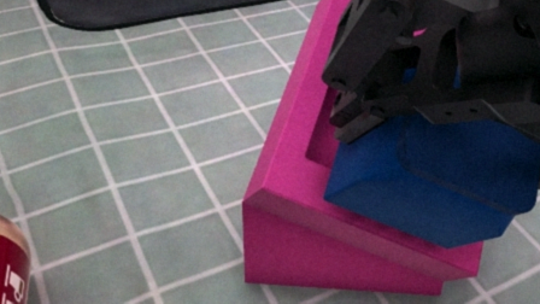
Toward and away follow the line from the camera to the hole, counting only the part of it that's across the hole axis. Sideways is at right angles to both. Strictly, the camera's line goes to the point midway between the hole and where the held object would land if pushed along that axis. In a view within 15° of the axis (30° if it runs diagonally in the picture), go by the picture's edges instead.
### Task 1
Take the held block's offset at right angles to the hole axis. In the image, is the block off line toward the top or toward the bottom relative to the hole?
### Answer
Toward the bottom
